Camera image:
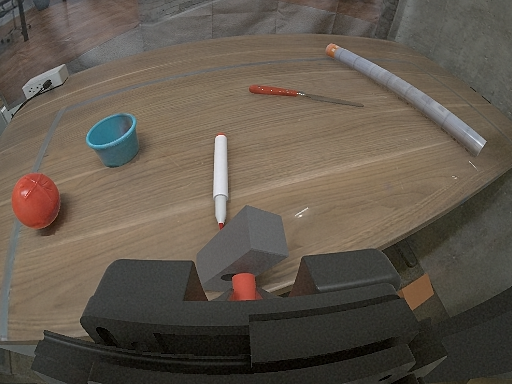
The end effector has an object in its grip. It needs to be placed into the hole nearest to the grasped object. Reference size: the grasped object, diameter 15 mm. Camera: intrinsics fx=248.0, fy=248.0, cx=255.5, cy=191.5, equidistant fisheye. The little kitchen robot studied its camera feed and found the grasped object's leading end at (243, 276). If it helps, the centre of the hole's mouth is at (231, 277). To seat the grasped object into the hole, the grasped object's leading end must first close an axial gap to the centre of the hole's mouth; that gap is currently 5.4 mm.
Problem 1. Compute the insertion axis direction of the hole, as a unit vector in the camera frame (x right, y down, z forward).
[-0.11, -0.77, 0.63]
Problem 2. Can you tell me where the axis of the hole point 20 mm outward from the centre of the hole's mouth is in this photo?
(233, 303)
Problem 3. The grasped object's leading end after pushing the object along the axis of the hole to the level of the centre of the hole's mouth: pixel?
(242, 269)
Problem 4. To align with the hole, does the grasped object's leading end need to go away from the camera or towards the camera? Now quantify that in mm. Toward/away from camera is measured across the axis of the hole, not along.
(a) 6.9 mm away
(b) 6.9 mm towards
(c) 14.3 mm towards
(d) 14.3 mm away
d
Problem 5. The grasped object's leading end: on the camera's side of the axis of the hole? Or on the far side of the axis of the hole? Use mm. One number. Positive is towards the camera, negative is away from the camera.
14.3
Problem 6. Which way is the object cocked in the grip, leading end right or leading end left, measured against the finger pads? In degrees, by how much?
left, 2°
